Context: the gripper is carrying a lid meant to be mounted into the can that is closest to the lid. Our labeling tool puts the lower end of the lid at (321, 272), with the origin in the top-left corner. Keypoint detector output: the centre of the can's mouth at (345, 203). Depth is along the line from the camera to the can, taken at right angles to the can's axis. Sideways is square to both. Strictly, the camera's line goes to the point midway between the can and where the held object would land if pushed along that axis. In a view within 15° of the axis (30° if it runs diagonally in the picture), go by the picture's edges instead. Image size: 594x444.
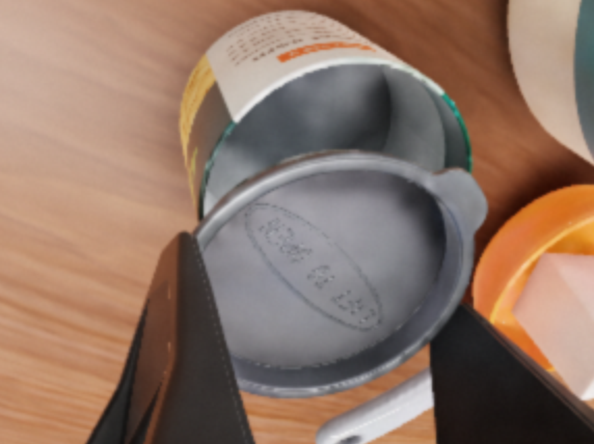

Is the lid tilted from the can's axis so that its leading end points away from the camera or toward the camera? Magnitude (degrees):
toward, 2°

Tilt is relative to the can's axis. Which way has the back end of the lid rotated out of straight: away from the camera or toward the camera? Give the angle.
Away from the camera, 2°

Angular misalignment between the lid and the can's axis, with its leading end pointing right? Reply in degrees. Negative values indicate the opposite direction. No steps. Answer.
4

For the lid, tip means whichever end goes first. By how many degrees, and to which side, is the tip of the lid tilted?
4° to the right

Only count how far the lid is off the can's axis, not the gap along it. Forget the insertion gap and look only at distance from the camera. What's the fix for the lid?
Move it toward the camera.

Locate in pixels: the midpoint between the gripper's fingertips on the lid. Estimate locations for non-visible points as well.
(329, 280)

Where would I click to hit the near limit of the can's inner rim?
(279, 84)

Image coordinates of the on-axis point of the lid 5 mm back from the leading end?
(327, 287)

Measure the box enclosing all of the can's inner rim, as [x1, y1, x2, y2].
[203, 62, 467, 315]

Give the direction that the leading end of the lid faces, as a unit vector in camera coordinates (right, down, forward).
[-0.31, -0.51, 0.80]

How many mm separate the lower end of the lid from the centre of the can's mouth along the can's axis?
5.5 mm

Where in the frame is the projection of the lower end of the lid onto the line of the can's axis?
(354, 215)

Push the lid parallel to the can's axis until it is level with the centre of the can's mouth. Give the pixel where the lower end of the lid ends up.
(314, 259)

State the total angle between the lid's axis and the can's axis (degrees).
4°
